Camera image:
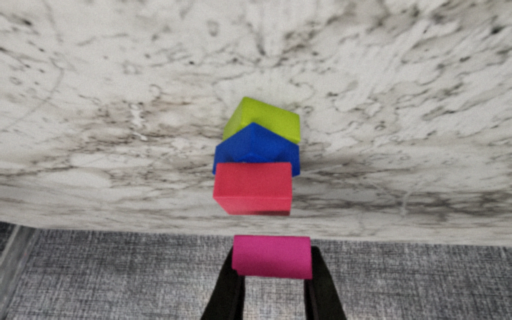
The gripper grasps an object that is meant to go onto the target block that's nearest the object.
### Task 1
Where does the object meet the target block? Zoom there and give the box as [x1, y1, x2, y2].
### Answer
[120, 90, 350, 320]
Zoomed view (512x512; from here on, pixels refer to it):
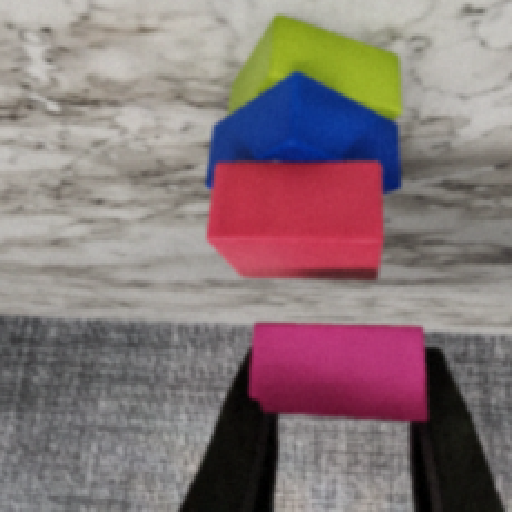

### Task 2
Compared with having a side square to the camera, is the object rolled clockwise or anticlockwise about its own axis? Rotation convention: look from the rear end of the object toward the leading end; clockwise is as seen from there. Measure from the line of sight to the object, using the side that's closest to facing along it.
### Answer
Anticlockwise

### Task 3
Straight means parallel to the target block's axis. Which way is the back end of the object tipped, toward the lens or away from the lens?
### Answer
Away from the lens

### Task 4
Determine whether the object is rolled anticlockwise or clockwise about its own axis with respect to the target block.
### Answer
Anticlockwise

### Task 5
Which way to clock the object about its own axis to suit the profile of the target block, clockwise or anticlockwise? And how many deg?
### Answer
Clockwise, 6°

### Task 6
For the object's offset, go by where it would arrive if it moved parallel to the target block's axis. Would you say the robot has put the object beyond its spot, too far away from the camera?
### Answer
Yes

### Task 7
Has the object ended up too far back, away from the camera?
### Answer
Yes
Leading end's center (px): (346, 329)
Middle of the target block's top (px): (301, 263)
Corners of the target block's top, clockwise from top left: (203, 240), (384, 243), (379, 281), (239, 278)
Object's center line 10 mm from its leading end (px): (346, 384)
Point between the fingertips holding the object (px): (345, 356)
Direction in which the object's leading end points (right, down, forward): [0.04, -0.93, 0.37]

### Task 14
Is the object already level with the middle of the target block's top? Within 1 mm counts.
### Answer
No
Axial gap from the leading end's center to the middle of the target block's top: 11 mm
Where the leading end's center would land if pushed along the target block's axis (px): (346, 275)
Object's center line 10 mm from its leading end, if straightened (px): (346, 384)
